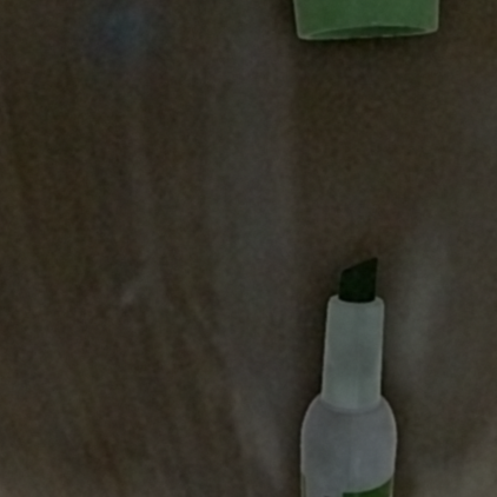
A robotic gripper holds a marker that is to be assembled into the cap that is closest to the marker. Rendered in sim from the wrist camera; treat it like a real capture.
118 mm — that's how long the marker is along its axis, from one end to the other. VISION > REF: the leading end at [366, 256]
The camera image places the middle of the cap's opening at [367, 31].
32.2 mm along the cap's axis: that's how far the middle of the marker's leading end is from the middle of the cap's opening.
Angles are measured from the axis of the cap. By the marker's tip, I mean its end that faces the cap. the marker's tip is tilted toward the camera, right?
no

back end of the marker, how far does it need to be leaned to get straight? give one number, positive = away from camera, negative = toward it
+8°

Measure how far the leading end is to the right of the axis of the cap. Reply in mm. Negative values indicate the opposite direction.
-1.7

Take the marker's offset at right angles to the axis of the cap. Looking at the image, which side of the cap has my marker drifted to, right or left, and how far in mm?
Left, 1.7 mm

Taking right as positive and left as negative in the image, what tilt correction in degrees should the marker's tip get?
-8°

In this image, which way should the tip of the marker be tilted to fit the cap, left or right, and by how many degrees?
Left, 8 degrees

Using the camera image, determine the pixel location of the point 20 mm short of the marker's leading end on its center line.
[357, 380]

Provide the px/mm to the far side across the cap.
0.8

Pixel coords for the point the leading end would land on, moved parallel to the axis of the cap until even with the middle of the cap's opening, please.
[352, 34]

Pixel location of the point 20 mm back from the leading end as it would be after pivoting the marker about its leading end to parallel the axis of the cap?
[374, 372]

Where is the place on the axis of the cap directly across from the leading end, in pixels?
[379, 260]

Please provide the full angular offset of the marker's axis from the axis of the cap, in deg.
11
